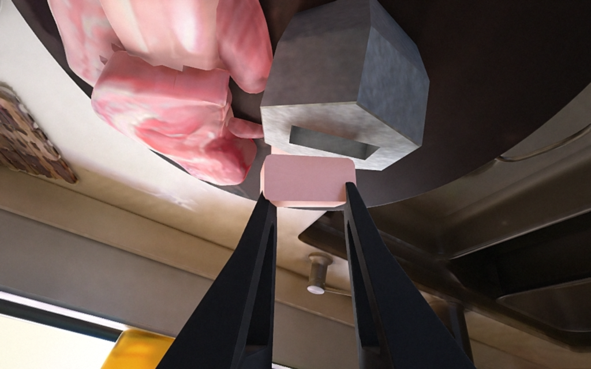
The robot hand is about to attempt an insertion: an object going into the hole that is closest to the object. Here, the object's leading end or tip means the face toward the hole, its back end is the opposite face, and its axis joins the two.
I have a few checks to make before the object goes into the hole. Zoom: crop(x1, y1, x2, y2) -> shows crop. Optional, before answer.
crop(170, 30, 380, 240)
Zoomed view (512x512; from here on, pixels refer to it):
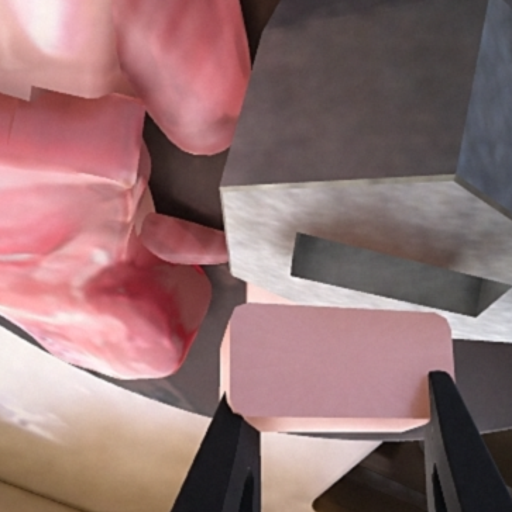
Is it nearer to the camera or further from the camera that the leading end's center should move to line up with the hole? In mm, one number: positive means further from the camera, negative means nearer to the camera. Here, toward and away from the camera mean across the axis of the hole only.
+2.3
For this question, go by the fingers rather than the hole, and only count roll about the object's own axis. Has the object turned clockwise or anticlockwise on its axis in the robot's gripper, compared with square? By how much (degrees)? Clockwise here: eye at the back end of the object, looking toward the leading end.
17° clockwise
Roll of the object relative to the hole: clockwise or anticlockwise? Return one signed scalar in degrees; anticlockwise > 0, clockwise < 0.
-8
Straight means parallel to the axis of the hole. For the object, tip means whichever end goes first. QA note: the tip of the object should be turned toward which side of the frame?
Right
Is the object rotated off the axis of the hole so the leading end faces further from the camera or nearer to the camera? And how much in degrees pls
1° nearer
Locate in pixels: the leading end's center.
[329, 324]
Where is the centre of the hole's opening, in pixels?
[393, 279]
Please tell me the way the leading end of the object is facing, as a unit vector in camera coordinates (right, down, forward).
[-0.02, -0.98, 0.20]
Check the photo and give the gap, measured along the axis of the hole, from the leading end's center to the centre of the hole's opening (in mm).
12.1
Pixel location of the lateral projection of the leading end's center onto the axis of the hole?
[381, 338]
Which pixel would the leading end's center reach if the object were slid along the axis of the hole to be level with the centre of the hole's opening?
[342, 265]
